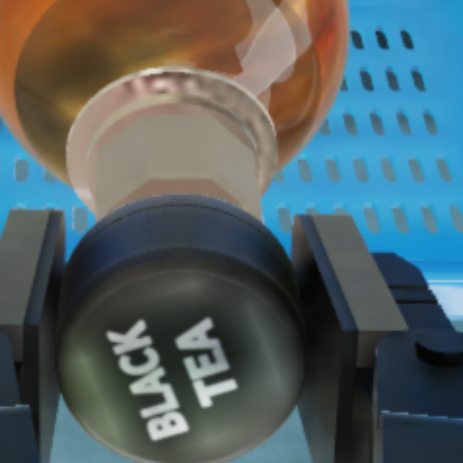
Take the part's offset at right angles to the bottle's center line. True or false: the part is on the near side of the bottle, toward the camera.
True
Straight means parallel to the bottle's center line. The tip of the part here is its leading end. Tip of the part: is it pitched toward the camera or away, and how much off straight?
Away, 15°
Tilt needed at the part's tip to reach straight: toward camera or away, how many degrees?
Toward, 15°
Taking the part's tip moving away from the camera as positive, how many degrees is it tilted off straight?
15°
